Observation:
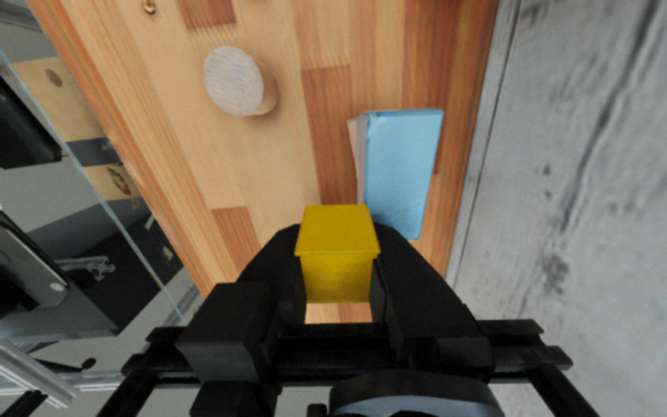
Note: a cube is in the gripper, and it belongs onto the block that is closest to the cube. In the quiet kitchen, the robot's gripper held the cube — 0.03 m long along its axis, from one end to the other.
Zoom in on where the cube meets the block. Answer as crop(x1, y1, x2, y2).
crop(150, 30, 490, 370)
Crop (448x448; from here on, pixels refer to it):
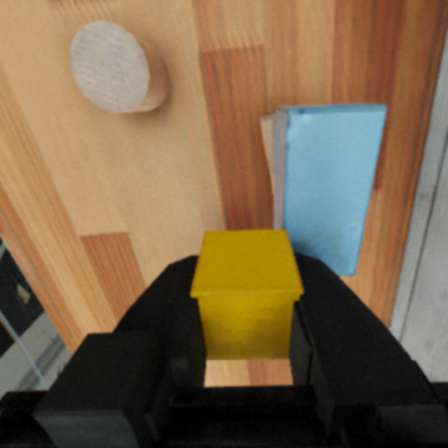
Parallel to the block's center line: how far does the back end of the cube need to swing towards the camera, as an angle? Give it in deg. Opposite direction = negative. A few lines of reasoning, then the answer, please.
If it were straight, the cube would be seen about 33° from end-on
It's seen about 38° from end-on
Its back end leans 38 - 33 = 5° away from the camera, so its leading end points towards the camera
Answer: 5
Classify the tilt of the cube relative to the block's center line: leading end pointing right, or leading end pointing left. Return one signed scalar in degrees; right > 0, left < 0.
1
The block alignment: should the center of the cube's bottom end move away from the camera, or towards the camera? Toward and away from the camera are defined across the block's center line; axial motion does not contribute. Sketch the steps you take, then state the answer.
Leading end at x=246, y=261, block at x=326, y=206
Gap along the axis ≈ 3.4 mm
Pushed straight on, it lands at x=245, y=256
Its miss has a component of 24.5 px away from the camera
Scale that way ≈ 2.48 px/mm
Offset = 24.5 / 2.48 = 9.9 mm
Answer: towards
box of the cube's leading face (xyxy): [203, 227, 287, 290]
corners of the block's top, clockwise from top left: x=287, y=108, x=390, y=104, x=356, y=277, x=280, y=279
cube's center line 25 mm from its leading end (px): x=247, y=316
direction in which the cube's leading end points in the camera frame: [0.00, -0.53, 0.85]
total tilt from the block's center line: 5°
